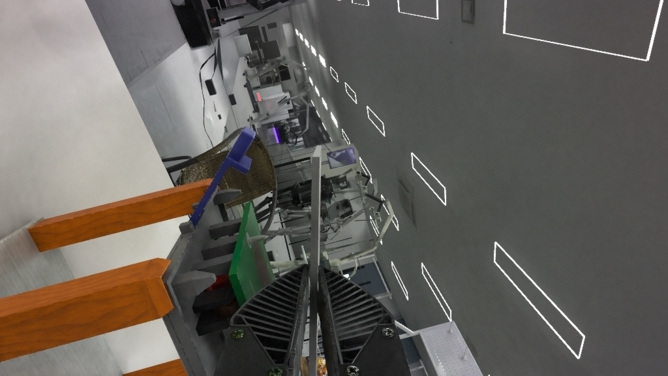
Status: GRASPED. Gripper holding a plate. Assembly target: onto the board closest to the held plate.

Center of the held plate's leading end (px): (313, 256)
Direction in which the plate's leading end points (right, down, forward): [-1.00, -0.02, -0.03]
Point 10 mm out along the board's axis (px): (289, 313)
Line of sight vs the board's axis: 81°
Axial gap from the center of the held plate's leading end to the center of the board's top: 34.1 mm
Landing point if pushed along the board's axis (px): (263, 270)
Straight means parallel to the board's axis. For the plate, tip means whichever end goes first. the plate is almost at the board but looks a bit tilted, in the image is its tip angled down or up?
its tip is angled up.
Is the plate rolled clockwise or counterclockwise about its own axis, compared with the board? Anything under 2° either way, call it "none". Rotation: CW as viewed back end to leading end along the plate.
Clockwise
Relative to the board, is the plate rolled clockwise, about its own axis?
Yes
